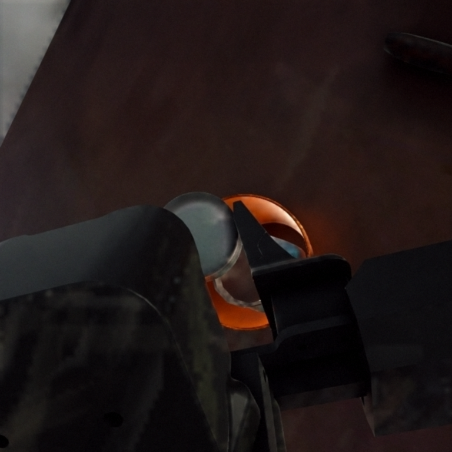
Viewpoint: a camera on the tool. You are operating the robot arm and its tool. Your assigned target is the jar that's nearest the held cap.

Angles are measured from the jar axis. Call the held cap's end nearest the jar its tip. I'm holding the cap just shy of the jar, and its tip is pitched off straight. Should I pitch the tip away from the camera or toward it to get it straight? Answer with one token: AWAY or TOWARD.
TOWARD

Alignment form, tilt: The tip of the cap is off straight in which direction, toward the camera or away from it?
The tip is off straight by 7° away from the camera.

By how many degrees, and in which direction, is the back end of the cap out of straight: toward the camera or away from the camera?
7°, toward the camera

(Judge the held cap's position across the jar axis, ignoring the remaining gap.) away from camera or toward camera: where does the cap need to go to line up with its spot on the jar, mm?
toward camera, 19.1 mm

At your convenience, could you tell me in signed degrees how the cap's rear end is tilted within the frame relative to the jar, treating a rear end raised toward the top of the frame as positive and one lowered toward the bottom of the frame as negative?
+10°

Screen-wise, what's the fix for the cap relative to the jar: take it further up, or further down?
Take it further down on the screen.
